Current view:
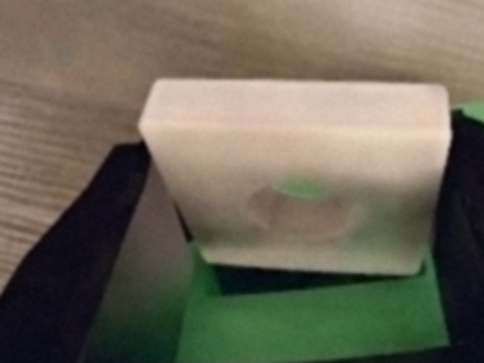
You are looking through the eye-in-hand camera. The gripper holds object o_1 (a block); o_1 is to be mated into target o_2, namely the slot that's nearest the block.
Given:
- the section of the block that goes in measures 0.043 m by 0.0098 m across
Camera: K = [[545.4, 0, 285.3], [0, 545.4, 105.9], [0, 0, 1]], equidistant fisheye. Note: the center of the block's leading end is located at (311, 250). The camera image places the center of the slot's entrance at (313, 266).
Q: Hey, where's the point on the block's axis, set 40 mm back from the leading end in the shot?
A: (291, 122)

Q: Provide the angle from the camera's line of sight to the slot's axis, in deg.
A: 41°

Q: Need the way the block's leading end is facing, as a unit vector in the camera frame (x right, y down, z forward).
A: [0.11, 0.66, 0.74]

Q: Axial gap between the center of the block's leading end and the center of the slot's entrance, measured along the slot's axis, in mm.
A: 4 mm

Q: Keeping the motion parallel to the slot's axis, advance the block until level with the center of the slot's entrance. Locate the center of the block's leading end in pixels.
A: (313, 265)

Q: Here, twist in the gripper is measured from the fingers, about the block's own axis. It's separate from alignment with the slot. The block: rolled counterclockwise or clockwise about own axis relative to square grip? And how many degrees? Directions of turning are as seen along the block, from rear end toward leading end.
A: clockwise, 10°

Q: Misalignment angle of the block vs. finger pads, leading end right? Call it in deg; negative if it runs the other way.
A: 0

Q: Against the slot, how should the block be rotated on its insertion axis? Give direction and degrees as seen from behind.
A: Anticlockwise 10°

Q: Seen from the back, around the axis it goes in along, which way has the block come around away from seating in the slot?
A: Clockwise

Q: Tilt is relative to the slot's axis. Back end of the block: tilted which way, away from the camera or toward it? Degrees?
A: Toward the camera, 16°

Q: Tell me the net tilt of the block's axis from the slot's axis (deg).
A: 16°
